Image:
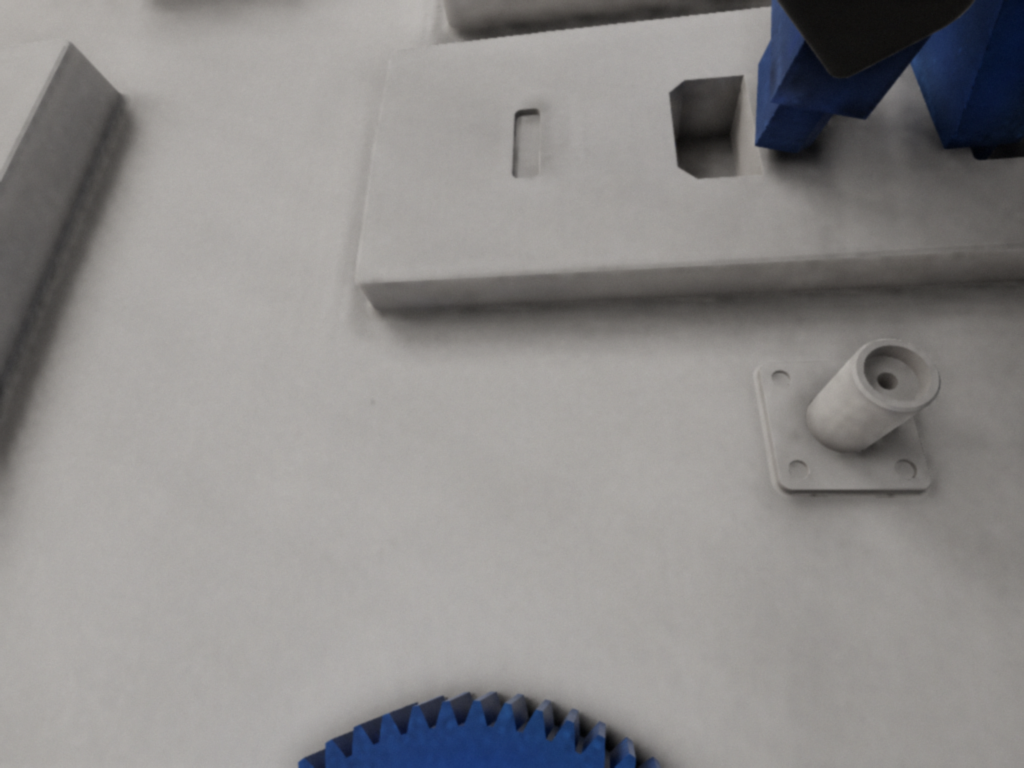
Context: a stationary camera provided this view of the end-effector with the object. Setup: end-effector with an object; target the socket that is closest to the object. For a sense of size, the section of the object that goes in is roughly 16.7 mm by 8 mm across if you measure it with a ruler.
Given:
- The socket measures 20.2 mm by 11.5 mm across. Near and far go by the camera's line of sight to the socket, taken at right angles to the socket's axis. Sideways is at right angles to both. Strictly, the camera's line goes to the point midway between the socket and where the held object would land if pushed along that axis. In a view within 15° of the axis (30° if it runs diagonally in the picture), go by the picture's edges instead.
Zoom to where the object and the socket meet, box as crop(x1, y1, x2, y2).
crop(630, 0, 970, 340)
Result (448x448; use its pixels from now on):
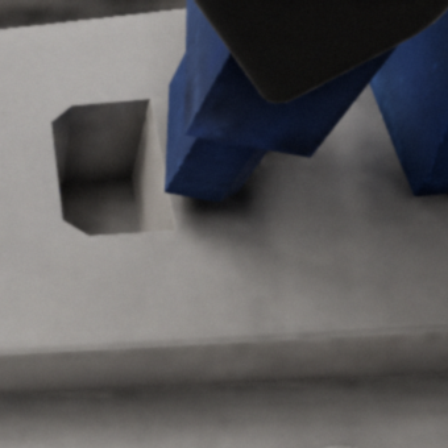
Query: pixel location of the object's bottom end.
(202, 143)
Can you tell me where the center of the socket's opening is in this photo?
(109, 164)
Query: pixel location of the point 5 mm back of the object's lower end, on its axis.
(226, 102)
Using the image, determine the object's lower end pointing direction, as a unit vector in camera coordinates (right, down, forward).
[-0.06, 0.38, 0.92]
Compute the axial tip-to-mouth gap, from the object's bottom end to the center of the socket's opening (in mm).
2.3 mm
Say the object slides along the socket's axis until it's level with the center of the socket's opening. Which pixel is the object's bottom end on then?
(196, 160)
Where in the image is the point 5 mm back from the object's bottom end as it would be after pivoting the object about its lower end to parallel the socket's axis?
(216, 102)
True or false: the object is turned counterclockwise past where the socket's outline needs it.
False
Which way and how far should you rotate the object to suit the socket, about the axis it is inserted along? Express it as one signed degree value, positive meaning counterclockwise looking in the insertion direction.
+10°
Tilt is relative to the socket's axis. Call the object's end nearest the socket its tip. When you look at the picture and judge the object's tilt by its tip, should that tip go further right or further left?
The tip should go further right.
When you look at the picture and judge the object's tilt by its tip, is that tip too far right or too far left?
The tip is too far left.
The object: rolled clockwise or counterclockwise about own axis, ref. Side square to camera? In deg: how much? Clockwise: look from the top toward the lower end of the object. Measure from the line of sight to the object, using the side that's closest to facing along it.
counterclockwise, 21 degrees
